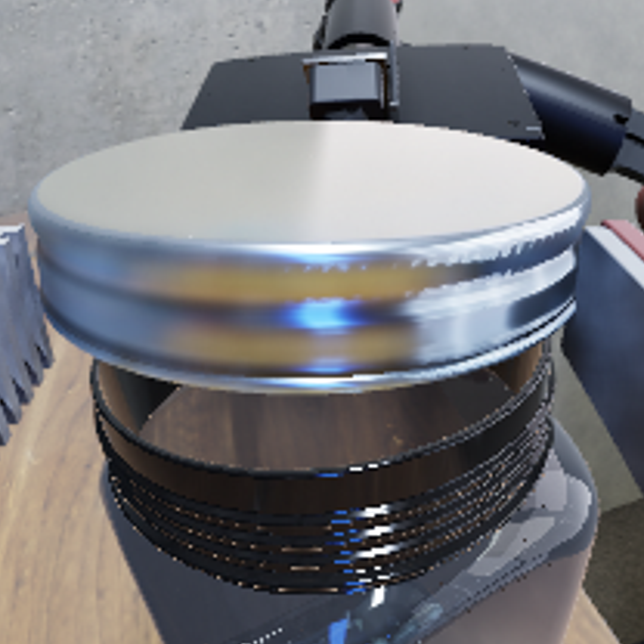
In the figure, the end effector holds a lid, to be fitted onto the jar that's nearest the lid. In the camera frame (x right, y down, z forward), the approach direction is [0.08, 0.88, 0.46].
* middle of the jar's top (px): [316, 322]
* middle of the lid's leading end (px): [311, 255]
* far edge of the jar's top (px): [308, 245]
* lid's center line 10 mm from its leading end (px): [310, 193]
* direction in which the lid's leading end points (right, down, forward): [0.00, 0.89, 0.46]
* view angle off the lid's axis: 70°
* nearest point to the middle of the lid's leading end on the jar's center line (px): [309, 255]
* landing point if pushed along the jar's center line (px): [318, 322]
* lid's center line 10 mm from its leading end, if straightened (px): [304, 193]
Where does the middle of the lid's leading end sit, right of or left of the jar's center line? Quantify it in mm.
0.2 mm right
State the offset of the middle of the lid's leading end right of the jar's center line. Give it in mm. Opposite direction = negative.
0.2
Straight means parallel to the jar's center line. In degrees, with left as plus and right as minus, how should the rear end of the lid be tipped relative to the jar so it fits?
+5°
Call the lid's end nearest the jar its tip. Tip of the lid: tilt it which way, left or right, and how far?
5° to the right
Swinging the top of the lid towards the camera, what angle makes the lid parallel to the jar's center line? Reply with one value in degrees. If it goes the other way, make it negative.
0
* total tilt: 5°
